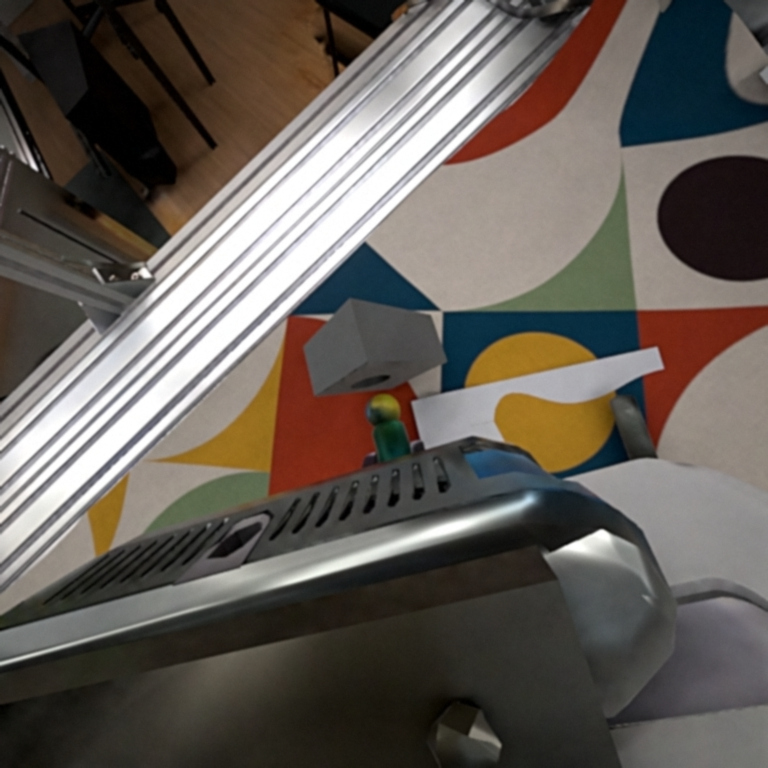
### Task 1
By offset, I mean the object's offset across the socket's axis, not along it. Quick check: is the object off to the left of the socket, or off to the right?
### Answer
It's off to the right.

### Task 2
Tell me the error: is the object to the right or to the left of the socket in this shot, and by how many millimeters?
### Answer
To the right, 2.7 millimeters

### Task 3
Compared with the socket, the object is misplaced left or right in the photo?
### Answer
Right

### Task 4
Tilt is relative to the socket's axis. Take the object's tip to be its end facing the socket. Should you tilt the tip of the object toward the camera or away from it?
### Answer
toward
